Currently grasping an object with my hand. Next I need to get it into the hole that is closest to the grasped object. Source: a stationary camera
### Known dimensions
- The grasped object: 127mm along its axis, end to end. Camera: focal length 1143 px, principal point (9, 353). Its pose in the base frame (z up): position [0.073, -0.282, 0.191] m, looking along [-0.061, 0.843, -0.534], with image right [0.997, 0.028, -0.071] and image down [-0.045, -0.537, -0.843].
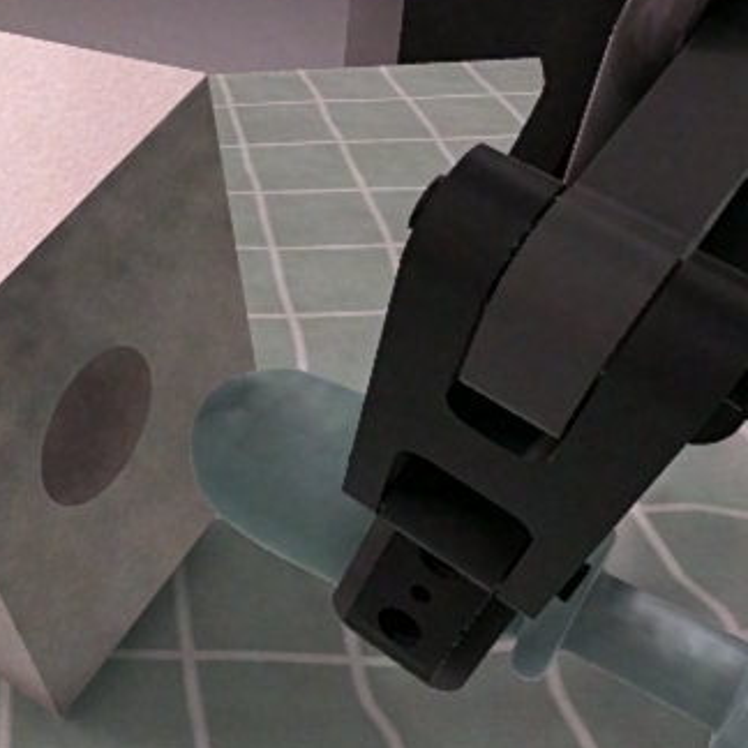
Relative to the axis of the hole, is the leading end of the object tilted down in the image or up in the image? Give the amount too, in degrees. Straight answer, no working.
5° up
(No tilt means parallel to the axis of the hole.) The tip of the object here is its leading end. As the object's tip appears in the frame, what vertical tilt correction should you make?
Tip tilted down
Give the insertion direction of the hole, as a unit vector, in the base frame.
[-0.76, 0.65, 0.00]
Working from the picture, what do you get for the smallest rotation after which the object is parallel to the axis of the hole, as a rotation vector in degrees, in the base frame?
[-4, -5, 0]
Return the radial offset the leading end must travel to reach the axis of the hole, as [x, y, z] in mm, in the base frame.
[-8.1, -9.4, -2.1]
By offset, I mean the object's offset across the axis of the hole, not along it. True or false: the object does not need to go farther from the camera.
True
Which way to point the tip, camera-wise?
Away from the camera.
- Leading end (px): (202, 413)
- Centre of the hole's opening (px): (98, 426)
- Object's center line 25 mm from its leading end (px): (325, 477)
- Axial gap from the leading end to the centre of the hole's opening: 14 mm
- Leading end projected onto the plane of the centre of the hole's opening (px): (139, 386)
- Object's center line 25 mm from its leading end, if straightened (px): (327, 464)
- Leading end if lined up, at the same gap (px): (162, 455)
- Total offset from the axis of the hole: 13 mm
